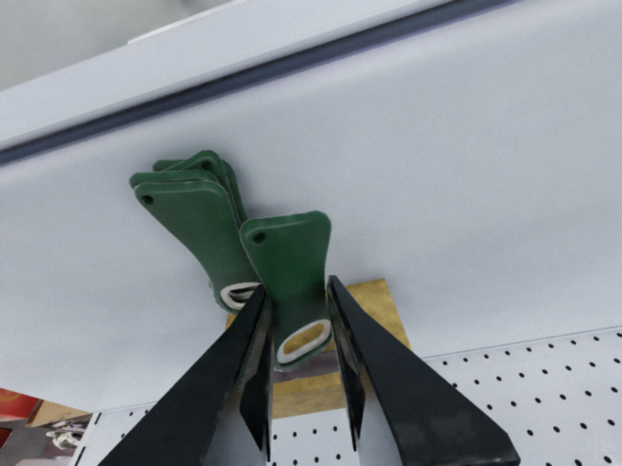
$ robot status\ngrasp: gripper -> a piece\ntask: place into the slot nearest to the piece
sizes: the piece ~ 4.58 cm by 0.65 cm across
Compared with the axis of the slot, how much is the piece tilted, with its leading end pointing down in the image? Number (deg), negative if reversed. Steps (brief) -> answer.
Leading end at (306, 359)
50 mm back along its center line: (298, 311)
If it were straight, that would be at (282, 320)
The difference has a component of 8.4 px up in the image
At about 1.89 px/mm, that's 8.4 / 1.89 = 4.4 mm
Its back end leans asin(4.4 / 50) = 5° that way, so its leading end points down in the image
Answer: +5

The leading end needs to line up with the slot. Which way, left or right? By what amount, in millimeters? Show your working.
Leading end at (306, 359), slot at (309, 365)
Gap along the axis ≈ 8.1 mm
Pushed straight in, it lands at (309, 364)
Its miss has a component of 0.1 px right
Scale that way ≈ 1.53 px/mm
Offset = 0.1 / 1.53 = 0.1 mm
Answer: 0.1 mm left

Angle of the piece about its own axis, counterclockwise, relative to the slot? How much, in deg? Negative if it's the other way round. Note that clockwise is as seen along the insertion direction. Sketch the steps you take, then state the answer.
Across its leading end, its midline runs from (296, 366) to (317, 353)
Matched to the slot, that would run from (294, 360) to (318, 358)
So it's rolled about 26° counterclockwise
Answer: +26

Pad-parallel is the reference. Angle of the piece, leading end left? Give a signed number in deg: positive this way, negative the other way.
-1

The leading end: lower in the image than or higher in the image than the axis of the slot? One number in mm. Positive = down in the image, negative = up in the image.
-0.7

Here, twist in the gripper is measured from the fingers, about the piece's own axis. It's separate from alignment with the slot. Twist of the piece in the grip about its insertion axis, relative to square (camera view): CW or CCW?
CCW

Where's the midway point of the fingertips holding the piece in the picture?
(300, 292)

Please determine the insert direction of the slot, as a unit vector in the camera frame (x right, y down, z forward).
[0.23, 0.72, 0.66]

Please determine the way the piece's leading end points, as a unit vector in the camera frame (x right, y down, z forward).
[0.07, 0.79, 0.61]

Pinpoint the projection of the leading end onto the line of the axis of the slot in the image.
(306, 360)
